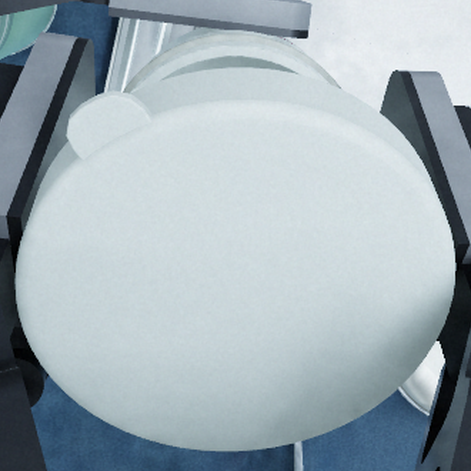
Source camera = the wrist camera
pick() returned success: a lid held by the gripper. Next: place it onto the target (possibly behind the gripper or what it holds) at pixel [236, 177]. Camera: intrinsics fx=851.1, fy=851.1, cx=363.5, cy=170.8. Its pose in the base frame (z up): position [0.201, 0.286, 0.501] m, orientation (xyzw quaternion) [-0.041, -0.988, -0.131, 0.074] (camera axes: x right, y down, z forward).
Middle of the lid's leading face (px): (242, 252)
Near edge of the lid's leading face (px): (230, 66)
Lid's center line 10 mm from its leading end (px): (244, 300)
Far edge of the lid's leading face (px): (251, 398)
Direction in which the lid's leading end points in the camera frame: [-0.15, -0.50, 0.85]
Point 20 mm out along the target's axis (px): (238, 212)
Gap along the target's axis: 36.0 mm
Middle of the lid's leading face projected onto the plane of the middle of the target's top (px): (238, 180)
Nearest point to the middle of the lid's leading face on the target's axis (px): (241, 248)
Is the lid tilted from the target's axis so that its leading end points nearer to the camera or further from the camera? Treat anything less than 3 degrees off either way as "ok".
Nearer
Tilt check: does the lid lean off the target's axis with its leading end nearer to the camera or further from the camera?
Nearer
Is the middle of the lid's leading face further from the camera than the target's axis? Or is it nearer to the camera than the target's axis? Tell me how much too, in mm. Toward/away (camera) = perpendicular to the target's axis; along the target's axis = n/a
Further, 0.5 mm
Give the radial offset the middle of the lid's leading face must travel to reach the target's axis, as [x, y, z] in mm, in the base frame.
[0.1, -0.5, 0.0]
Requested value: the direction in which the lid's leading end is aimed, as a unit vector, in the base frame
[-0.02, -0.27, -0.96]
